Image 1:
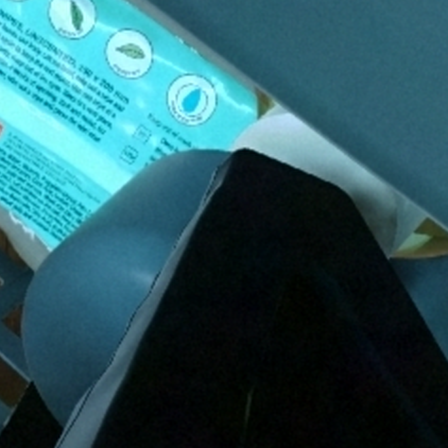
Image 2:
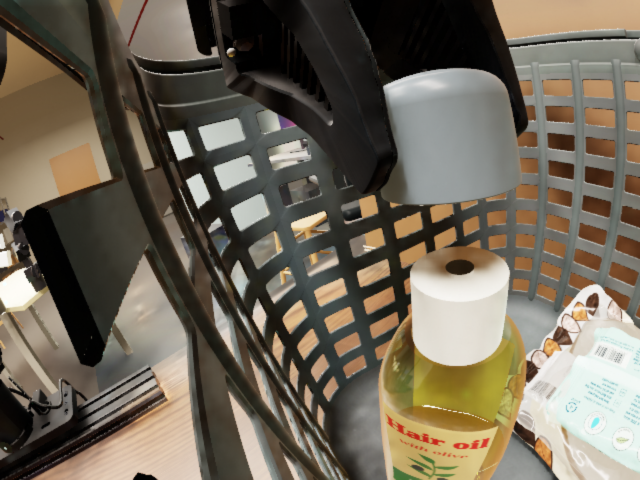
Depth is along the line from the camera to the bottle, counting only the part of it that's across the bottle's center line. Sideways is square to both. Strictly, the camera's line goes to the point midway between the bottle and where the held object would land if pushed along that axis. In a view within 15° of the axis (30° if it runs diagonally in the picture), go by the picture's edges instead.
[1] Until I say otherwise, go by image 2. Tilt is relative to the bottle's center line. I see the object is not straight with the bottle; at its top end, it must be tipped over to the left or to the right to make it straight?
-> It must be tipped to the right.
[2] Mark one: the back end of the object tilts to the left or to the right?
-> left
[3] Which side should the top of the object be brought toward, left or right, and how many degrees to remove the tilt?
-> Right, 3°
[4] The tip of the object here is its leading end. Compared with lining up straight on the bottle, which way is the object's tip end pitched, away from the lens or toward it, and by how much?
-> Toward the lens, 3°
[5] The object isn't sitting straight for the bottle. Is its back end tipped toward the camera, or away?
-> Away
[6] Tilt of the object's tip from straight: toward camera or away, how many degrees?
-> Toward, 3°
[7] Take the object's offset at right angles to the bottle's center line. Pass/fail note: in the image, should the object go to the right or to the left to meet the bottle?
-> To the right
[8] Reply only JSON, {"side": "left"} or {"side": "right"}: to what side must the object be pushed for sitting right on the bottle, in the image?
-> {"side": "right"}
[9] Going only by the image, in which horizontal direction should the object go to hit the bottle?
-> Rightward
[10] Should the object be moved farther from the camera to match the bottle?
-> Yes
